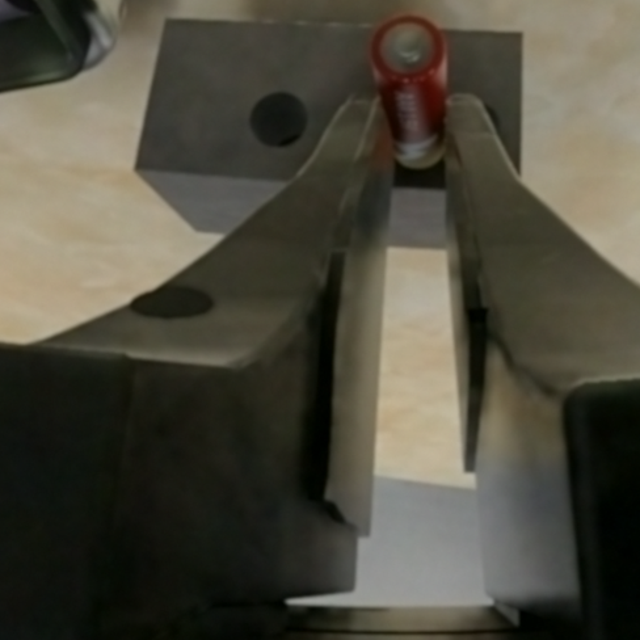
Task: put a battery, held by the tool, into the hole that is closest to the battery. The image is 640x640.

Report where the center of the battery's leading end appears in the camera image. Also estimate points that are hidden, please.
[418, 142]

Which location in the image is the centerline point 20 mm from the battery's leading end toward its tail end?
[414, 105]

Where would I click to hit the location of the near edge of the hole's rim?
[472, 157]

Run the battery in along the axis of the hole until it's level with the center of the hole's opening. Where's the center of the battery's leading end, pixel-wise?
[419, 148]

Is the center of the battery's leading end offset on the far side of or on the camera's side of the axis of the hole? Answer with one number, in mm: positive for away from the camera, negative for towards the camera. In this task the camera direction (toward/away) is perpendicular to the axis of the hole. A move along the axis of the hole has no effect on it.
-3

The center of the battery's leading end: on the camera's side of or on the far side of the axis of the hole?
camera's side

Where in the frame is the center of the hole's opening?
[471, 128]

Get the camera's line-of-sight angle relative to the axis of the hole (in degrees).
22

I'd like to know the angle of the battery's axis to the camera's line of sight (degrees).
17

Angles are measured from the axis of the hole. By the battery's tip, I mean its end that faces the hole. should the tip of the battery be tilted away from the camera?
no

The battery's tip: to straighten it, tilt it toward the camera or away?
Toward, by 4°.

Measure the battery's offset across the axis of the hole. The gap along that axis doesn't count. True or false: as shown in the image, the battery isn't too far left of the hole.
False

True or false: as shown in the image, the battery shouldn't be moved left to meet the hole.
True

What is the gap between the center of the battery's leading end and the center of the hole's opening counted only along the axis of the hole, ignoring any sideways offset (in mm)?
3

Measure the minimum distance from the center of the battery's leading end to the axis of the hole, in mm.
10
